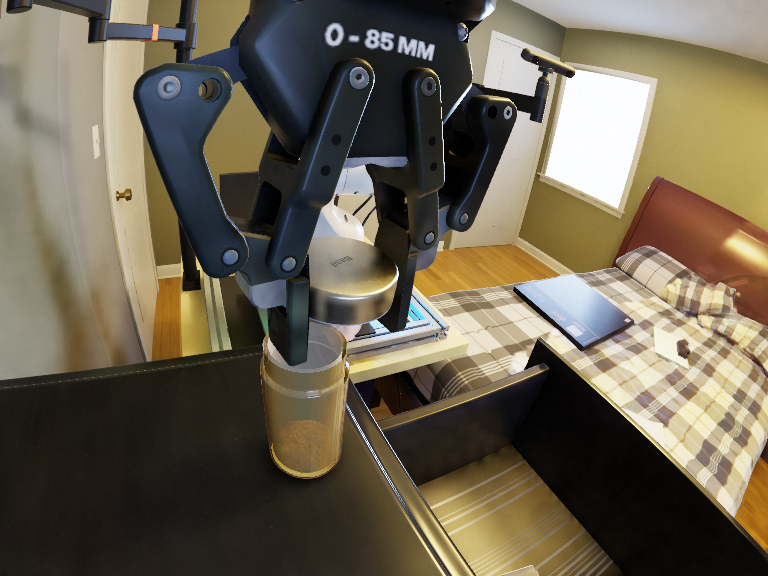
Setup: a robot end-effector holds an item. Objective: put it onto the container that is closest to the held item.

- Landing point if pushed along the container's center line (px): (331, 373)
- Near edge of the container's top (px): (302, 394)
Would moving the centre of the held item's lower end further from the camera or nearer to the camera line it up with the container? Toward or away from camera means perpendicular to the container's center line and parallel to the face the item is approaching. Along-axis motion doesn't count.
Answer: Further
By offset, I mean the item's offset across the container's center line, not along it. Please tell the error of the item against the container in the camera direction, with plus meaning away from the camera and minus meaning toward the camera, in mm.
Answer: -7 mm
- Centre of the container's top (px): (304, 362)
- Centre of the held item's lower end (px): (337, 290)
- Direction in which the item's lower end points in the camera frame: [-0.18, 0.82, 0.54]
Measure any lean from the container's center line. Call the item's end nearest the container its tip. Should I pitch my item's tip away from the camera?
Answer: No.
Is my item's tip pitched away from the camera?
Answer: Yes.
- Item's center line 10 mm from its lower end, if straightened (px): (339, 267)
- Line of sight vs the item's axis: 56 degrees
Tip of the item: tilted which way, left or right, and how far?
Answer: 2° to the left
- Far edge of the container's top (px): (307, 335)
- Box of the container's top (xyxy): [261, 335, 348, 393]
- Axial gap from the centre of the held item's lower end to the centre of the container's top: 45 mm
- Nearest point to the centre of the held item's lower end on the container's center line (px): (306, 280)
